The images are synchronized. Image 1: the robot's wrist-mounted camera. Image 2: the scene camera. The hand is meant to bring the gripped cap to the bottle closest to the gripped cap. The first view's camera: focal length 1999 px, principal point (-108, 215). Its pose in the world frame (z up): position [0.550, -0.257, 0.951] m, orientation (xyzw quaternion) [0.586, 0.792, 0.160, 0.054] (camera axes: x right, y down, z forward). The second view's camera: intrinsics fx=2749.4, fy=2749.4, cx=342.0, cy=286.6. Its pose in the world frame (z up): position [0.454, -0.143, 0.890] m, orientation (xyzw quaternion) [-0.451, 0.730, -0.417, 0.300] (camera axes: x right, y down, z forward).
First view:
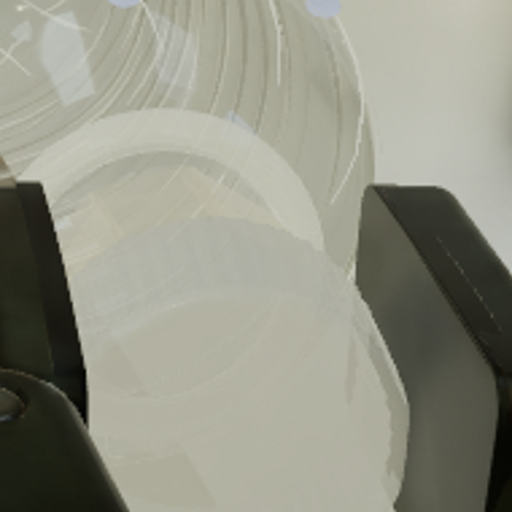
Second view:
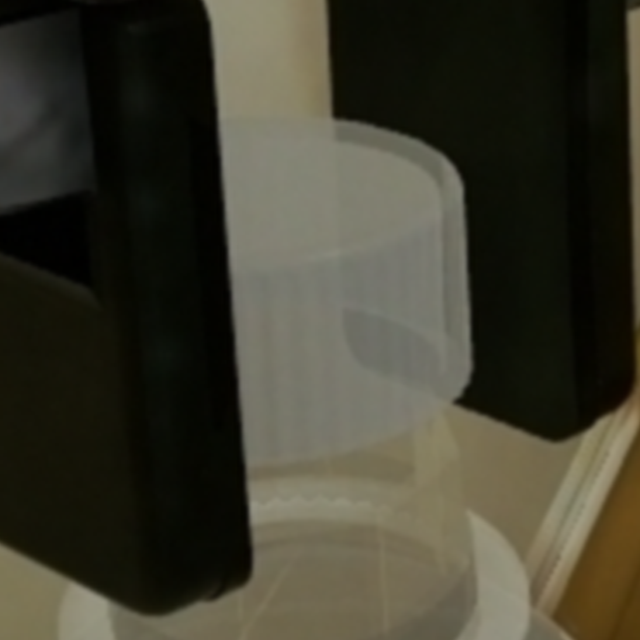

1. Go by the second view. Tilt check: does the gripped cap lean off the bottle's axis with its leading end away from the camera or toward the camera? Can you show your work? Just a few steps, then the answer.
If it were straight, the gripped cap would be seen about 60° from end-on
It's seen about 67° from end-on
Its rear end leans 67 - 60 = 7° away from the camera, so its leading end points toward the camera
So: toward
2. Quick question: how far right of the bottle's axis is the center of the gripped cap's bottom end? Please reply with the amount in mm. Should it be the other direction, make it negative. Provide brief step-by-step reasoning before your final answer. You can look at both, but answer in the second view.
Leading end at (248, 375), bottle at (279, 443)
Gap along the axis ≈ 4.5 mm
Pushed straight on, it lands at (253, 433)
Its miss has a component of 25.1 px left
Scale that way ≈ 15.21 px/mm
Offset = 25.1 / 15.21 = 1.7 mm
So: -1.7
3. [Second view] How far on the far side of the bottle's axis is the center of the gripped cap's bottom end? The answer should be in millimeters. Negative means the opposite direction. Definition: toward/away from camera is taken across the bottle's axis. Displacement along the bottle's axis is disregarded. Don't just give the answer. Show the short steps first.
The second view: leading end at (248, 375), bottle at (279, 443)
The first view: leading end at (203, 375), bottle at (187, 331)
Let g be the gap along the axis, d the offset away from the second view's camera, and s the offset to the right in the second view
s ≈ -1.6 mm
In the second view it looks 4.6 mm out along the axis: 0.85 g + 0.52 d = 4.6
In the first view it looks -0.9 mm across the axis (right is positive): -0.95 d - 0.32 s = -0.9
Solving: g = 4.5 mm, d = 1.5 mm
So: 1.5
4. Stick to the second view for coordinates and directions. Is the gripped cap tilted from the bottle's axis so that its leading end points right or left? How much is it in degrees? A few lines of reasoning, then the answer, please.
Leading end at (248, 375)
10 mm back along its center line: (240, 231)
If it were straight, that would be at (236, 238)
The difference has a component of 4.8 px right
At about 15.71 px/mm, that's 4.8 / 15.71 = 0.3 mm
Its rear end leans asin(0.3 / 10) = 2° that way, so its leading end points left
So: 2° left
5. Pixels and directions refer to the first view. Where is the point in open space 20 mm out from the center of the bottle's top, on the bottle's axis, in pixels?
(250, 429)
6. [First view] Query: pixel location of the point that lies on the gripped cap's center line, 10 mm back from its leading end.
(222, 433)
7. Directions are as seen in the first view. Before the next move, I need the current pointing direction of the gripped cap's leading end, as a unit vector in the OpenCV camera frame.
[0.00, -0.39, 0.92]
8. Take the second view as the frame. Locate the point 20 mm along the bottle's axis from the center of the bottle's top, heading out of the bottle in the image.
(256, 168)
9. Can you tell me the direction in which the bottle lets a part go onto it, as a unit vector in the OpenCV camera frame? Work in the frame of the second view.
[0.06, 0.88, 0.47]
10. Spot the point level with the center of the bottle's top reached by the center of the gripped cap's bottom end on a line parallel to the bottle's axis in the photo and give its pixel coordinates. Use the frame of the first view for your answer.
(190, 354)
